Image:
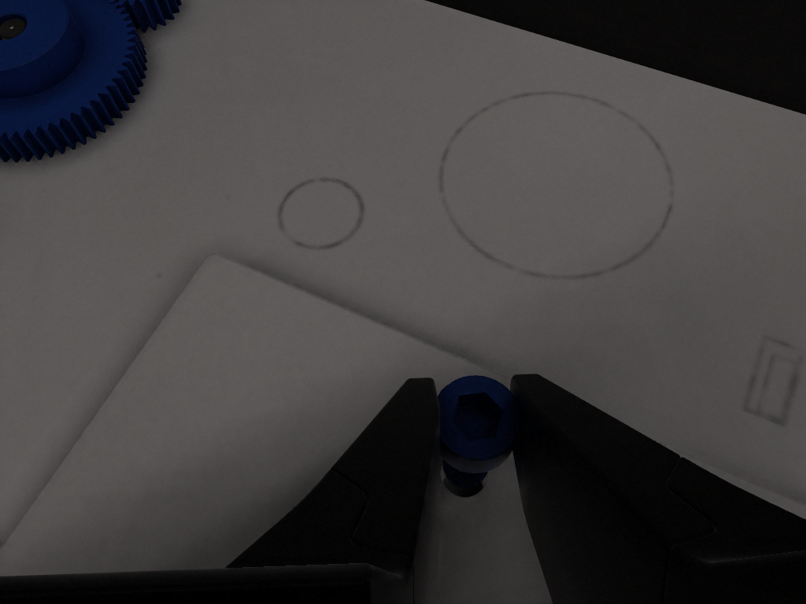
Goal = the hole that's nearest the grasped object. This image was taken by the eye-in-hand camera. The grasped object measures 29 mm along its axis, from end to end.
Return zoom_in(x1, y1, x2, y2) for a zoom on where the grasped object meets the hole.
zoom_in(390, 400, 540, 550)
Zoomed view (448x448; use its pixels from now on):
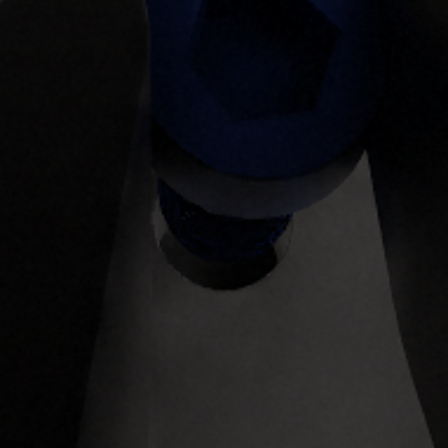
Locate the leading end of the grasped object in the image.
(225, 193)
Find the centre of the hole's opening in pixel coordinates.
(222, 220)
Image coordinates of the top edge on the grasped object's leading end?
(222, 125)
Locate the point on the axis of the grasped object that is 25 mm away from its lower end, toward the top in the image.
(255, 67)
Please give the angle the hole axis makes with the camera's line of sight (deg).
14°
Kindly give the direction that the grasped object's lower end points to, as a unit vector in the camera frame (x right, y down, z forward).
[0.02, 0.46, 0.89]
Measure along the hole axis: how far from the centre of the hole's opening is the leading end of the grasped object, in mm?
Unclear from nearly end-on: roughly 7 to 23 mm. A look from the side would settle it.
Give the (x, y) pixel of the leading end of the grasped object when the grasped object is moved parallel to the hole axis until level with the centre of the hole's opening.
(219, 243)
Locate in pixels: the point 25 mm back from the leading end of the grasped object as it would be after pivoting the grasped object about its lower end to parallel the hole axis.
(241, 62)
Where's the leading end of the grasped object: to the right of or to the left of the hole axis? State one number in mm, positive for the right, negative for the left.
-0.3
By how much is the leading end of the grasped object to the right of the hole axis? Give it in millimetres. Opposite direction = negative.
-0.3
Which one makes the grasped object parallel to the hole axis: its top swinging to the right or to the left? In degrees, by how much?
left, 2°
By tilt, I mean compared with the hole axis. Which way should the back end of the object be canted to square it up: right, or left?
It should be canted left.
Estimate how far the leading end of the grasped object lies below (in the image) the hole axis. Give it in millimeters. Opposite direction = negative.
1.5
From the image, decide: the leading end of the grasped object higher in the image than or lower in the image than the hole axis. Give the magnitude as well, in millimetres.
lower, 1.5 mm
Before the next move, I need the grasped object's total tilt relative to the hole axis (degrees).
2°
